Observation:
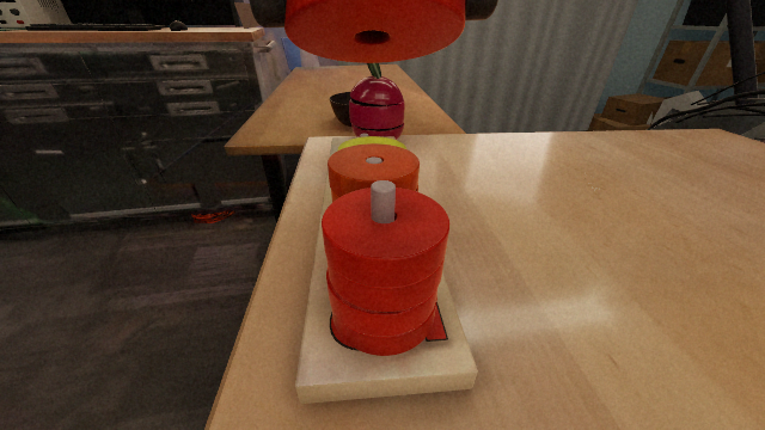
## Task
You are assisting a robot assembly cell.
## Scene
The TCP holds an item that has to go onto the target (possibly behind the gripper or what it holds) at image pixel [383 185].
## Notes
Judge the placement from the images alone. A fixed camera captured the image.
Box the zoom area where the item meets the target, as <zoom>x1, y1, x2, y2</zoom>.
<zoom>240, 0, 540, 300</zoom>
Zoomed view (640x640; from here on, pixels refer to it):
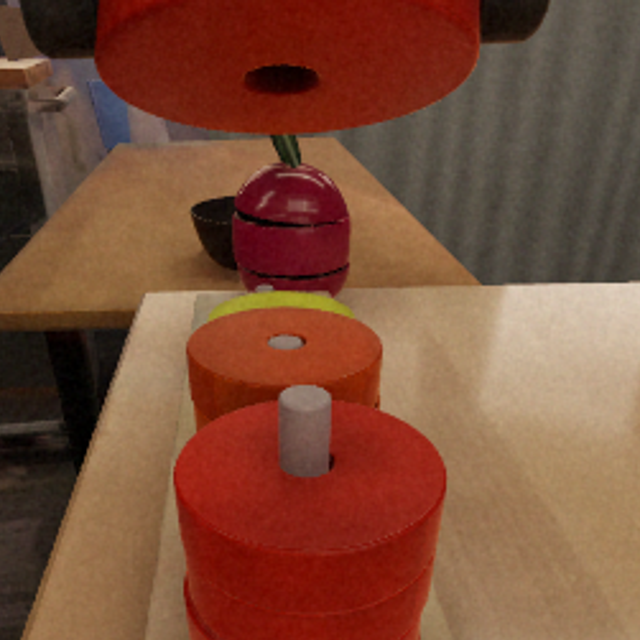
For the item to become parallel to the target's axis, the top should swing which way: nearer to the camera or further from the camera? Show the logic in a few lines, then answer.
If it were straight, the item would be seen about 87° from end-on
It's seen about 109° from end-on
Its top leans 109 - 87 = 22° further from the camera, so its leading end points nearer to the camera
=> nearer
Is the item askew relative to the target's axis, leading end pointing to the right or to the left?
right
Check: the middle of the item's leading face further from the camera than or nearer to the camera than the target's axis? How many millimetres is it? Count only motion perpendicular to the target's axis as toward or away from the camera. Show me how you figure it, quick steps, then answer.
Leading end at (288, 81), target at (304, 395)
Gap along the axis ≈ 34.4 mm
Pushed straight on, it lands at (289, 388)
Its miss has a component of 6.6 px further from the camera
Scale that way ≈ 3.64 px/mm
Offset = 6.6 / 3.64 = 1.8 mm
=> 1.8 mm further
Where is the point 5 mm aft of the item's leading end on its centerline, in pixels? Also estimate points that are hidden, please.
(286, 25)
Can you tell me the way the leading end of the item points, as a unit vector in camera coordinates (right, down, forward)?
[0.03, 0.98, 0.20]
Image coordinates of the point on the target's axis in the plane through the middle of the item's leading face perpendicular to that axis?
(308, 83)
